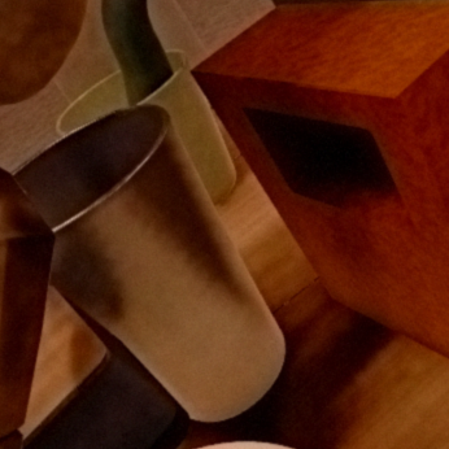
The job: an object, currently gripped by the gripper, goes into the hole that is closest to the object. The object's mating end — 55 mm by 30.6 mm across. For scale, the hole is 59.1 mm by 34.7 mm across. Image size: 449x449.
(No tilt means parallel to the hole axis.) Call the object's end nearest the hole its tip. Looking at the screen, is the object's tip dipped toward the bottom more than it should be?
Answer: No
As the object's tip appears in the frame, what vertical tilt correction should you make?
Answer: Tip tilted down
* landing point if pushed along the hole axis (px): (308, 172)
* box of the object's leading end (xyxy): [47, 279, 197, 421]
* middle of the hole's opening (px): (324, 166)
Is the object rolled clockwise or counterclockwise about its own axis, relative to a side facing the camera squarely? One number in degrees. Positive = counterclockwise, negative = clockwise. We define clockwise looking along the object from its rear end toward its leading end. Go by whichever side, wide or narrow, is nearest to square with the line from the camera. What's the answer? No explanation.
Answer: -29.8
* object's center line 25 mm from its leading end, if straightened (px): (34, 420)
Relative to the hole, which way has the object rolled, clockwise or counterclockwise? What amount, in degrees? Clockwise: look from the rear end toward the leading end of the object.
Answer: counterclockwise, 1.3°
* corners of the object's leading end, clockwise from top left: (47, 279), (121, 340), (197, 421), (111, 351)
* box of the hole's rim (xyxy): [240, 106, 419, 235]
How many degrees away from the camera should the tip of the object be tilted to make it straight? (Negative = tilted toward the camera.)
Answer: 3.3°
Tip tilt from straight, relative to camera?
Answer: 3.3° toward the camera.
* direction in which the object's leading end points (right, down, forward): [0.63, -0.71, 0.32]
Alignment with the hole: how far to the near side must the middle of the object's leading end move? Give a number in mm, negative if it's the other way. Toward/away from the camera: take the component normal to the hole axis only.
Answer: 11.5
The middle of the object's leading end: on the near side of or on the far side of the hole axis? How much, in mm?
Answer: far side, 11.5 mm
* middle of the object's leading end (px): (117, 345)
